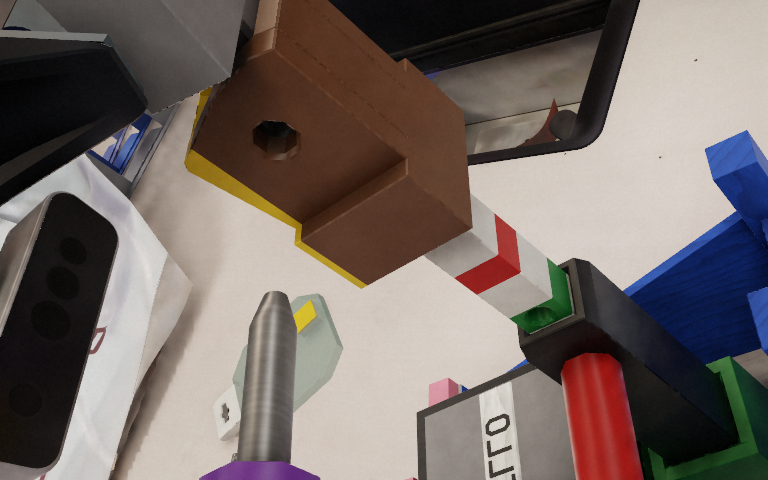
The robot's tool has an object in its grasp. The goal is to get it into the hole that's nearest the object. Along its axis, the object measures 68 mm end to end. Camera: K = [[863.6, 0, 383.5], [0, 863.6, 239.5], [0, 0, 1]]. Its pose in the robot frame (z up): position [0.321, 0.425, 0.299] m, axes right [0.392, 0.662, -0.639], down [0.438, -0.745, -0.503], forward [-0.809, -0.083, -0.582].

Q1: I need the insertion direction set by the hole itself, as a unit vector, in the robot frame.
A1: [-0.86, 0.52, 0.00]

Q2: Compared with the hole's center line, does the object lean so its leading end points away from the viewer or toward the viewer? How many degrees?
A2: 0 degrees
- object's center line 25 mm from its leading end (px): (264, 450)
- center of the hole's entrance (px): (274, 140)

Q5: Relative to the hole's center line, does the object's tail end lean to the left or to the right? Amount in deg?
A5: right, 1 degree
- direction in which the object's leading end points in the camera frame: [-0.02, -0.76, 0.65]
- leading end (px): (275, 296)

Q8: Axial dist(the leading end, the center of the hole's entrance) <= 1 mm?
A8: no
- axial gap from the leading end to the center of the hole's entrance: 30 mm

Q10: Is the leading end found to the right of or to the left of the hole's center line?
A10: right

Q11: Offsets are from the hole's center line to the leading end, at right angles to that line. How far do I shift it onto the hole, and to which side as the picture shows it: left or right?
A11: 3 mm to the left

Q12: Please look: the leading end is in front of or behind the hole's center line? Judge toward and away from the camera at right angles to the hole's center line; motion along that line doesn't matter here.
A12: behind

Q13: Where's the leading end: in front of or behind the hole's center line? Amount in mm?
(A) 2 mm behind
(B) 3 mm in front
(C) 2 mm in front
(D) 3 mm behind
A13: D

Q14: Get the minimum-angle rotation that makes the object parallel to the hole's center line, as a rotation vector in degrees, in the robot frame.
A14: [0, -1, -1]

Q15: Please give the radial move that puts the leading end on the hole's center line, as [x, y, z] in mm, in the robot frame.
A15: [0.3, 0.4, 4.5]
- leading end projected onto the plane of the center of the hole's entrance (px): (290, 156)
